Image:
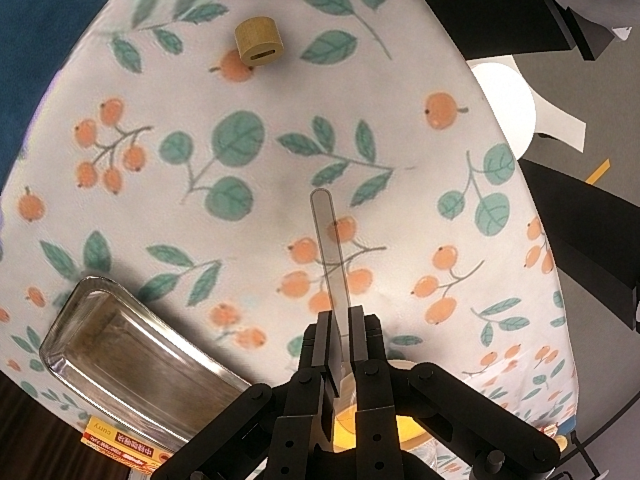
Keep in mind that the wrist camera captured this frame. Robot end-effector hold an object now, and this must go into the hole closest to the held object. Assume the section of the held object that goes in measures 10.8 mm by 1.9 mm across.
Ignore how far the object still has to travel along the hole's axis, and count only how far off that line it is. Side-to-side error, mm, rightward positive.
7.3 mm

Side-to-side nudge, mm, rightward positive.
-7.3 mm

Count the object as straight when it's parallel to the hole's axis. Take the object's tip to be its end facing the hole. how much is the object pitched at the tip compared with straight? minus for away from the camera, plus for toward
-7°

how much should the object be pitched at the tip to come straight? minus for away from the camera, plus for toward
+7°

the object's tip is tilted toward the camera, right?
no

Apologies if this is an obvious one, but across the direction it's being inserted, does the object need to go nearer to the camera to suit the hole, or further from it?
nearer

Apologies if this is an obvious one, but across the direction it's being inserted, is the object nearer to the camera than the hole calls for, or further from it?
further

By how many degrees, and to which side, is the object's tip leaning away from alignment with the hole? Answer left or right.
6 degrees, right
